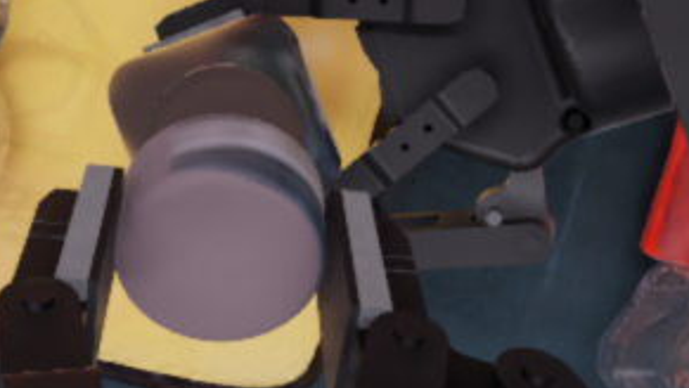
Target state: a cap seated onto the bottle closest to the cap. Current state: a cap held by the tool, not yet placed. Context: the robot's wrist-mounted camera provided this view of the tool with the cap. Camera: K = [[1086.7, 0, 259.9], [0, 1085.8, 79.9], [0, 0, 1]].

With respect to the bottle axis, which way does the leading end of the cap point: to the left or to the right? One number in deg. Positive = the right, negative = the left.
1

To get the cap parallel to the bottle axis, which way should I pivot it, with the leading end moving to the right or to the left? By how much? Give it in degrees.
1° left

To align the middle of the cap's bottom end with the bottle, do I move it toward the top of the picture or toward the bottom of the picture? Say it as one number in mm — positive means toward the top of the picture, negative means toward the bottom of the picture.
8.2

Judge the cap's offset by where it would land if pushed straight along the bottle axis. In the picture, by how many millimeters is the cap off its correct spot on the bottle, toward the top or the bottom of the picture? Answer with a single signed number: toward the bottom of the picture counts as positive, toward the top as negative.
+8.2 mm

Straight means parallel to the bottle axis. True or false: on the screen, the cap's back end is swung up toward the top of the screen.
False

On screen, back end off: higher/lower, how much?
Lower, 26°
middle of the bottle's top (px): (225, 150)

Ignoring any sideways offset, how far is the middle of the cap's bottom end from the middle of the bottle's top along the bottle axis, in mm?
Can't tell exactly when looking along the axis: roughly 12 to 36 mm. A side view would help.
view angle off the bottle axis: 4°
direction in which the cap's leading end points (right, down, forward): [0.00, -0.45, 0.89]

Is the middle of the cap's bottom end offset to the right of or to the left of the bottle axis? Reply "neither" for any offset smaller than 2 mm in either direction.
neither
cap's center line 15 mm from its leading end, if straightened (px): (221, 210)
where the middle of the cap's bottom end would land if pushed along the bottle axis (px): (224, 188)
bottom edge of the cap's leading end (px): (224, 281)
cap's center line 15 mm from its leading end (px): (220, 245)
